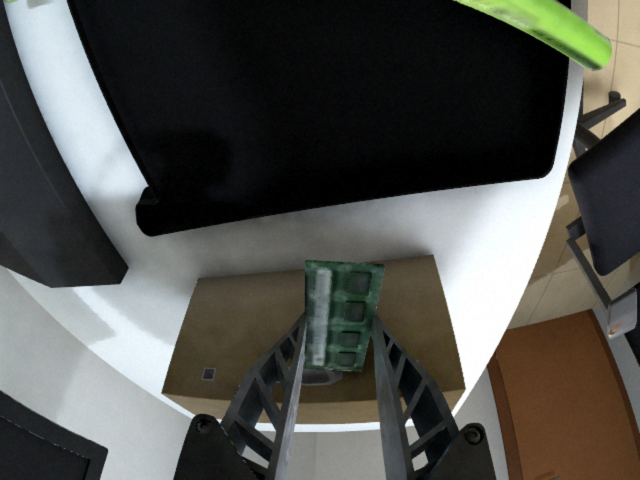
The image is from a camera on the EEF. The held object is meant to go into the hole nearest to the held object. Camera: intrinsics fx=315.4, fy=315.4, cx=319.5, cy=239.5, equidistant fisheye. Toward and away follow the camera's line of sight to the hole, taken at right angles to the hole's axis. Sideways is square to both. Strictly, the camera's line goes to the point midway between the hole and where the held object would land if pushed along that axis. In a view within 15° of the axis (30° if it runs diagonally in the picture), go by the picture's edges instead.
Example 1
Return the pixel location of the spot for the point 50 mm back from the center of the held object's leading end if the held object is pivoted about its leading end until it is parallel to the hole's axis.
(311, 316)
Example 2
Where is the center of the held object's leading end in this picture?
(332, 369)
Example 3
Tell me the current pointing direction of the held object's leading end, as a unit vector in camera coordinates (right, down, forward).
[-0.04, 0.84, 0.54]
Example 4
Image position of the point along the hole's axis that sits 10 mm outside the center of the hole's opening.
(297, 368)
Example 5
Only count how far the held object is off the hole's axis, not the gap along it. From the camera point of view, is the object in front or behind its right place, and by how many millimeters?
In front, 7 mm
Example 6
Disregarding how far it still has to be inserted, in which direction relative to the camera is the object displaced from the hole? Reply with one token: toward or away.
toward
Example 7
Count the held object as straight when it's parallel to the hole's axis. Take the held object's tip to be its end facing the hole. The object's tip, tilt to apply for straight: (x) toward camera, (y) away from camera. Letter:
y
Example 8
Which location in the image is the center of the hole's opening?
(302, 375)
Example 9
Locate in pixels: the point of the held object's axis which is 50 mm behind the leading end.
(341, 297)
